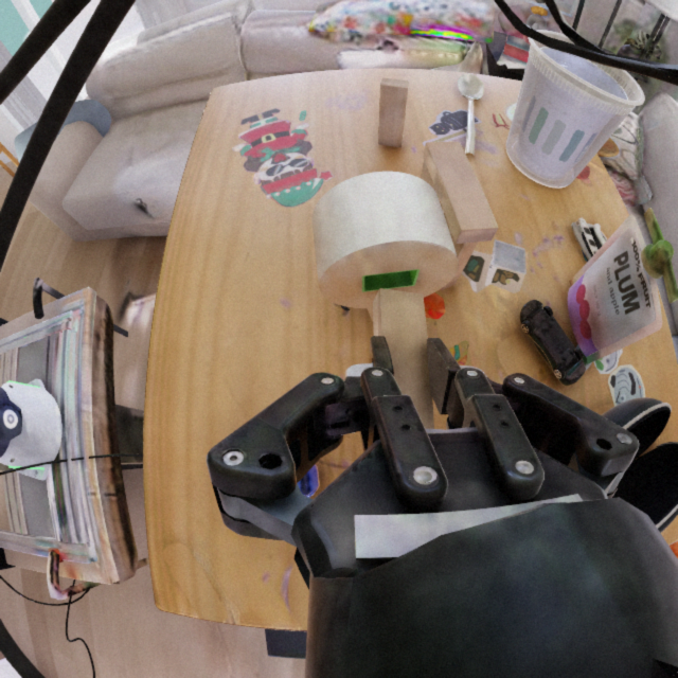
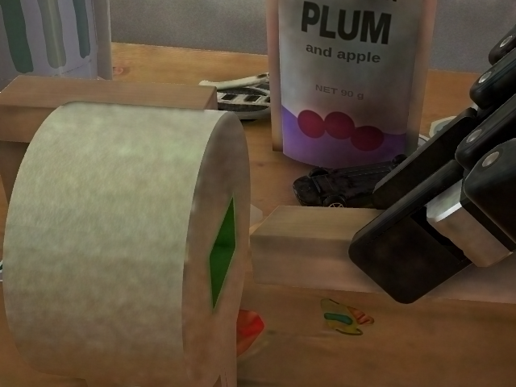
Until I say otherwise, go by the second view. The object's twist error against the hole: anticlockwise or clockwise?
The twist error is clockwise.
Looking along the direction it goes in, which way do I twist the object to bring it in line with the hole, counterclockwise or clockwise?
Twist it 14° counterclockwise.
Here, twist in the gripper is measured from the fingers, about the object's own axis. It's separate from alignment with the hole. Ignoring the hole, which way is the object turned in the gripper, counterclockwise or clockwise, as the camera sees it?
It's turned clockwise in the gripper.
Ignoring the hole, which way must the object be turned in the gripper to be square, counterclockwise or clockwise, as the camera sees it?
It must be turned counterclockwise in the gripper.
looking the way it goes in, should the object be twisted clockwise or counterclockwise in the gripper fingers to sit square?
counterclockwise
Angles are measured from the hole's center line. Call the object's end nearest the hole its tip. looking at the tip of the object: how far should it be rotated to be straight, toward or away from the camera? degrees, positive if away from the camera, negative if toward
-11°
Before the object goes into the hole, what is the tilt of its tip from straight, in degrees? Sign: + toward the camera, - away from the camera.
-11°
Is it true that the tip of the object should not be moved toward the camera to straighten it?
No
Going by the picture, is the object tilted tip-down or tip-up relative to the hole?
tip-down
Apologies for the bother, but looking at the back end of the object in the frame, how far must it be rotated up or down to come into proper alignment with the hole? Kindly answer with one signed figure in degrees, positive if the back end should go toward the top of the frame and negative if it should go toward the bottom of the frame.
-2°
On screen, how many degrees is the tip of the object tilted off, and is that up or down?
2°, down
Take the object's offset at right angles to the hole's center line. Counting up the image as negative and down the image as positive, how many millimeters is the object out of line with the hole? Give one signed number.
-4 mm
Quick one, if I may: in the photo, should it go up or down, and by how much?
Down, 4 mm
